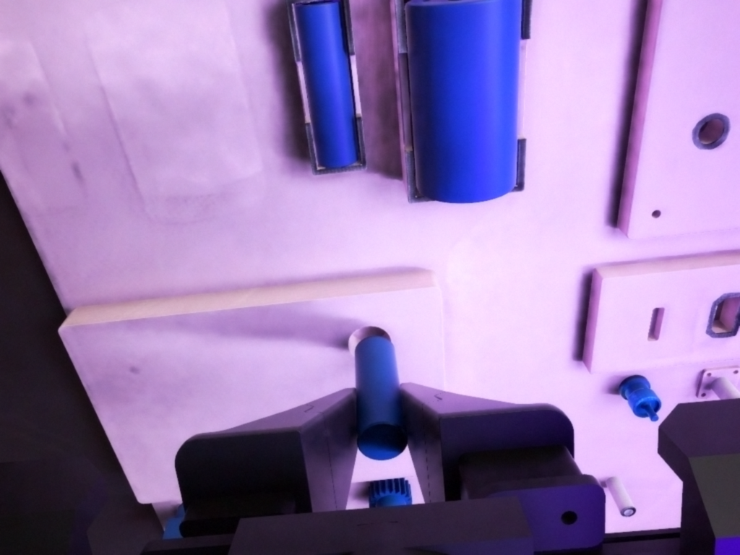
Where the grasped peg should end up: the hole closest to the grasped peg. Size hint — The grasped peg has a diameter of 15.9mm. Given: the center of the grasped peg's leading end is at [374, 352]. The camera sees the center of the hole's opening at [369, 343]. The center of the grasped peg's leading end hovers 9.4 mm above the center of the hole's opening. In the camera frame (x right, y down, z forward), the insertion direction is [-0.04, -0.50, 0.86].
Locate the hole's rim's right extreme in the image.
[391, 342]
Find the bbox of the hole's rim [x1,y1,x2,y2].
[348, 326, 390, 360]
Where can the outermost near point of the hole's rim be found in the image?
[368, 326]
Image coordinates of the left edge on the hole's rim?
[348, 345]
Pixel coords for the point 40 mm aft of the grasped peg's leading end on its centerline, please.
[380, 421]
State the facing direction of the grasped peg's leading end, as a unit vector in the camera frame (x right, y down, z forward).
[-0.04, -0.45, 0.89]
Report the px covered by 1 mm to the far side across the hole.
2.0
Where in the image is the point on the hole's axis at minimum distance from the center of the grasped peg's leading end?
[370, 358]
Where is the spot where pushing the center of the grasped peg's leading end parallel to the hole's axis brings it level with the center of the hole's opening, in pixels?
[373, 337]
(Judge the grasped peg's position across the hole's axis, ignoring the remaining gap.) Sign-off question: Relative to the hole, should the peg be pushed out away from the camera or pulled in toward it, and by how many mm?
Out away from the camera, 2.9 mm
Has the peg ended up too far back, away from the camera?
No
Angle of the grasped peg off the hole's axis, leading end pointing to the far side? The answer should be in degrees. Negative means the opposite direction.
4
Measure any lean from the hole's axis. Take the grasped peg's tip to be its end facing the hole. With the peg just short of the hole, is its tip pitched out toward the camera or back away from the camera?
Back away from the camera
